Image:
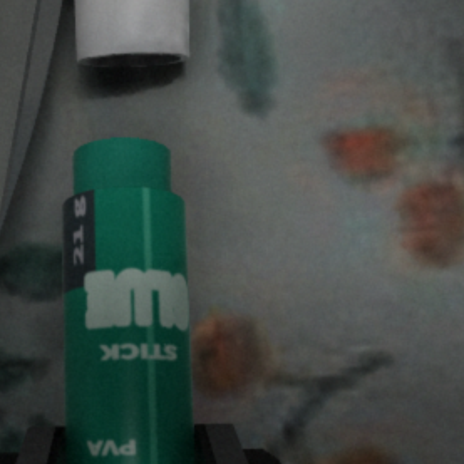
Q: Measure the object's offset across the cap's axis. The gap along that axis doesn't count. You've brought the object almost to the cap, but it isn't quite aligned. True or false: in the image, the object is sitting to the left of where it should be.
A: True
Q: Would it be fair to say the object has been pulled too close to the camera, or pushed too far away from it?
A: pulled
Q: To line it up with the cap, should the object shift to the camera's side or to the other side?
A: the other side
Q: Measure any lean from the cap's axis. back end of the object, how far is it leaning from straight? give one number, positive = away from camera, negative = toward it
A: -20.0°
